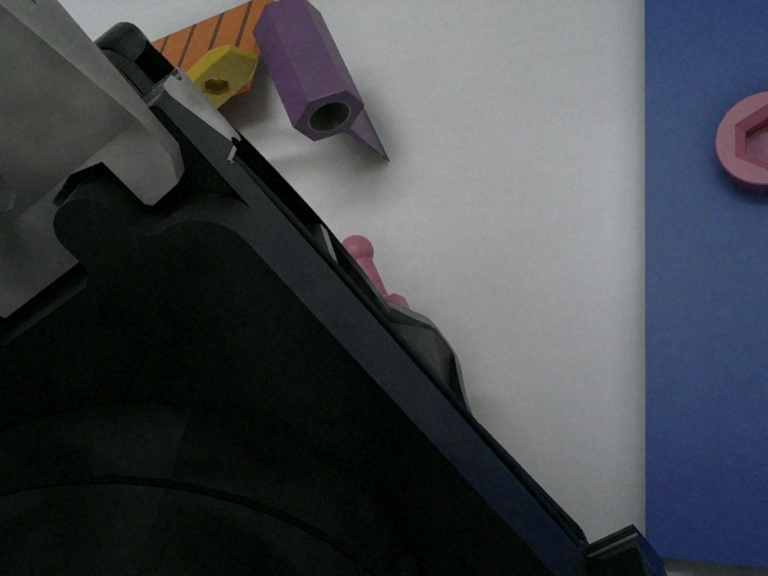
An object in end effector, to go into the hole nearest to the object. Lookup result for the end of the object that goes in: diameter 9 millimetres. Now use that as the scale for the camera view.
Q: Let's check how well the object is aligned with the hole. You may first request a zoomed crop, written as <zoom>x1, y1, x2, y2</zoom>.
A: <zoom>170, 60, 460, 350</zoom>
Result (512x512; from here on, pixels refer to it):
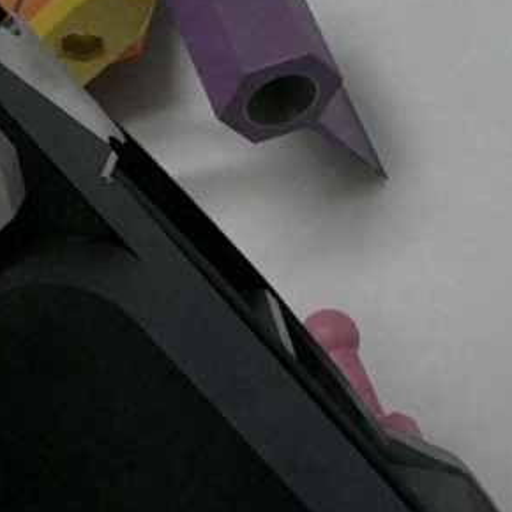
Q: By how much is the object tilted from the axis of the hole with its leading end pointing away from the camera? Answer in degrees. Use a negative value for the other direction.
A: -1
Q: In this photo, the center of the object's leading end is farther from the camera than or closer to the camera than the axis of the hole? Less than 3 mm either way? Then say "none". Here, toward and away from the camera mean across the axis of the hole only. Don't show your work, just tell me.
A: Farther
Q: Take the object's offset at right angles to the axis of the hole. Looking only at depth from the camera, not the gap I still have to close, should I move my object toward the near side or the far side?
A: Toward the near side.
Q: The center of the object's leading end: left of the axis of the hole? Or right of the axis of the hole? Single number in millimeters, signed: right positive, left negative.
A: -7.9
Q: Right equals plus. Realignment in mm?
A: 7.9 mm
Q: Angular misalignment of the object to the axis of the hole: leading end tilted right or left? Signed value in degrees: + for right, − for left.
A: 0
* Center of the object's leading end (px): (317, 314)
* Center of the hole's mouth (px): (281, 100)
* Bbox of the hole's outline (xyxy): [246, 74, 316, 125]
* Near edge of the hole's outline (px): (272, 79)
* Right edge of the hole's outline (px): (315, 85)
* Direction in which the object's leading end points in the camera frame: [-0.37, -0.84, 0.39]
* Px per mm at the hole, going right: 6.6
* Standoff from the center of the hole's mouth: 33.3 mm
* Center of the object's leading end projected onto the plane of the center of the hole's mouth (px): (241, 138)
